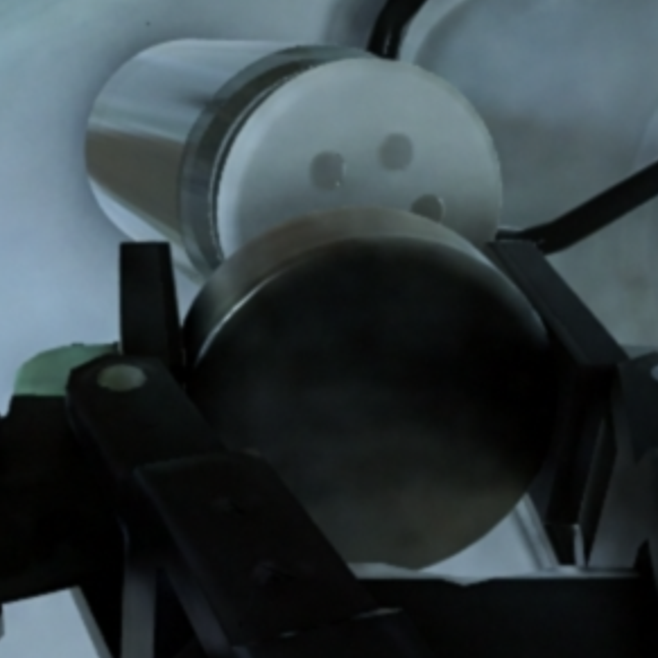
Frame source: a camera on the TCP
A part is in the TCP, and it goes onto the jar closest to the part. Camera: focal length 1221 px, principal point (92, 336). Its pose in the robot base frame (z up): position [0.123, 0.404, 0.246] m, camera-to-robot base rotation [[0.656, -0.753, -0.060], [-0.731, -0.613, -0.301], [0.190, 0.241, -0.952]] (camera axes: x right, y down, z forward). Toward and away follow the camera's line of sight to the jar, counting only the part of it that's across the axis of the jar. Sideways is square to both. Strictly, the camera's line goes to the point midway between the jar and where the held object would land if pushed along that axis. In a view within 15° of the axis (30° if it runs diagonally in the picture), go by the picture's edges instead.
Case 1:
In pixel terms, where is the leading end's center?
(345, 373)

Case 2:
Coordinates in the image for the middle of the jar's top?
(370, 210)

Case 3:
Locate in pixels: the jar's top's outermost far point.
(485, 272)

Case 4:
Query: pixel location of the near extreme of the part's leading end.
(194, 294)

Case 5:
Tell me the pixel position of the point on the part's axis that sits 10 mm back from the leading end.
(362, 406)

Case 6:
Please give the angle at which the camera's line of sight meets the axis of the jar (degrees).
25.1°

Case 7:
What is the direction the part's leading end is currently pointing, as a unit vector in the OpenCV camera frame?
[-0.01, -0.36, 0.93]

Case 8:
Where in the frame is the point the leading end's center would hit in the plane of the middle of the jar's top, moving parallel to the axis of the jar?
(305, 346)

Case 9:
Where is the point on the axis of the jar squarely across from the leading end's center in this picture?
(416, 226)

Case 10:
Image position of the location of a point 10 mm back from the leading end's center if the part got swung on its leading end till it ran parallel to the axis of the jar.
(378, 396)

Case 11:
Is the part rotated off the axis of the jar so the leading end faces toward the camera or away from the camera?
Away

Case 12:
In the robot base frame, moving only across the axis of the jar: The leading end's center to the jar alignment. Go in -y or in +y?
+y

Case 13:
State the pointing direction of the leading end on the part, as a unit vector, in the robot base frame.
[0.21, -0.05, -0.98]

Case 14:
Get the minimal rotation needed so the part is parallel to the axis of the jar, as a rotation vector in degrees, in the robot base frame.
[3, 12, 0]

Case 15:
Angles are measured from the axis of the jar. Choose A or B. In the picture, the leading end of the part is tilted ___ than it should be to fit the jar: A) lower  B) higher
B

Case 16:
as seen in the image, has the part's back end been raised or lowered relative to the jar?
it's been lowered.
